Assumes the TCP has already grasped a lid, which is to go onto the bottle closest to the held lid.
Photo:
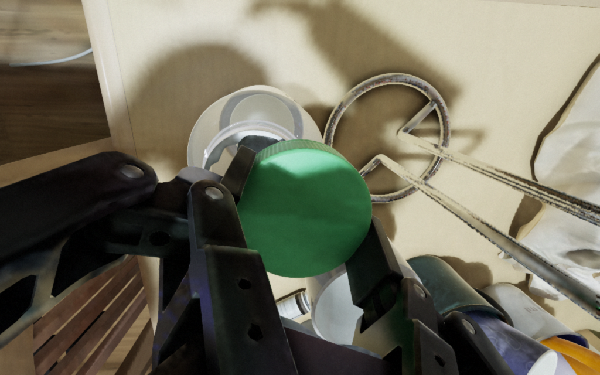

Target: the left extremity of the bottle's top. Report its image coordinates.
[203, 185]

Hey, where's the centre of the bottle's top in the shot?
[256, 181]

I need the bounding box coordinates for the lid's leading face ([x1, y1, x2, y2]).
[234, 139, 359, 255]

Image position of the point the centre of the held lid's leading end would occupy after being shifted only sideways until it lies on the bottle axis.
[255, 186]

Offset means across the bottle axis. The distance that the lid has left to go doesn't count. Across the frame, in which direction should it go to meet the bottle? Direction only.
left

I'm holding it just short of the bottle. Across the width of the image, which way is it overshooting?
To the right.

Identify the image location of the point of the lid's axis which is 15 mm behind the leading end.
[301, 215]

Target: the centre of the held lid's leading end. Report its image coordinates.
[298, 201]

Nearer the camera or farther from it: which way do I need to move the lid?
Nearer the camera.

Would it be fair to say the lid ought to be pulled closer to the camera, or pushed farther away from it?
pulled

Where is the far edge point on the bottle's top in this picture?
[261, 227]

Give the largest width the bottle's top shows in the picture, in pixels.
105 px

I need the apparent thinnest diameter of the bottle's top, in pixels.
96 px

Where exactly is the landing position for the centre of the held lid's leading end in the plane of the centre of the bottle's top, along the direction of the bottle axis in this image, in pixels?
[297, 196]

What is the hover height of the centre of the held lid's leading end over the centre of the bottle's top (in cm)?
0.64 cm

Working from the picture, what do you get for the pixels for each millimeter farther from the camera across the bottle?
2.0
